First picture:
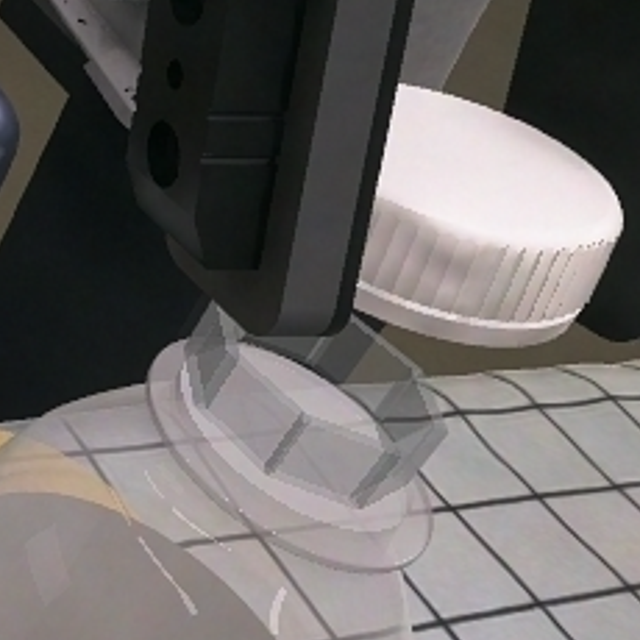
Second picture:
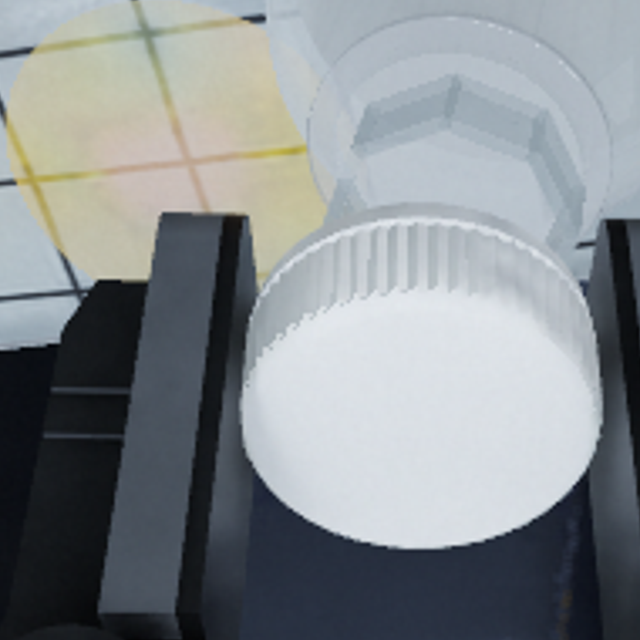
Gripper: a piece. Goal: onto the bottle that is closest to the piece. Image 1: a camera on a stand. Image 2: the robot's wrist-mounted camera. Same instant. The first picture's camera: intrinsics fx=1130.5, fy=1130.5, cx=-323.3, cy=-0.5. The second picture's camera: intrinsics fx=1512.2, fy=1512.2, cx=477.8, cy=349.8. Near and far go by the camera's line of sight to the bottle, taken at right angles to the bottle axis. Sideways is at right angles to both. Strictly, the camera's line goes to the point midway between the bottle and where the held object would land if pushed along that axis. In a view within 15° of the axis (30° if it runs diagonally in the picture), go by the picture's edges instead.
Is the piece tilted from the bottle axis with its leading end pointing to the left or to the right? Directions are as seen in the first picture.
Right
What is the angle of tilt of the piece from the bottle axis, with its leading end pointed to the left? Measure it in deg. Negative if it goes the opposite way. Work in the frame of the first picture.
-8.7
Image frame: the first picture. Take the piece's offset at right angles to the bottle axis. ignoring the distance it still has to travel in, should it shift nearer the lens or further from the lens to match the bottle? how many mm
nearer the lens, 0.6 mm
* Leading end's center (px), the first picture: (401, 248)
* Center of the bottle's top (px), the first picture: (326, 362)
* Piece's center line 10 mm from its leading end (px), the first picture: (436, 166)
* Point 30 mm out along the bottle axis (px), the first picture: (480, 141)
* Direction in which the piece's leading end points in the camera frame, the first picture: [-0.07, 0.90, 0.43]
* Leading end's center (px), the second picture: (421, 336)
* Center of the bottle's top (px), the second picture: (450, 229)
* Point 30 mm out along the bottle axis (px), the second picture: (397, 438)
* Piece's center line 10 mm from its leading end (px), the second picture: (421, 418)
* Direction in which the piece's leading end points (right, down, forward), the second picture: [-0.02, -0.67, 0.74]
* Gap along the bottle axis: 15.9 mm
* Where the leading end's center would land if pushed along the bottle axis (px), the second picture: (447, 235)
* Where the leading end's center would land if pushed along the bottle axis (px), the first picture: (325, 357)
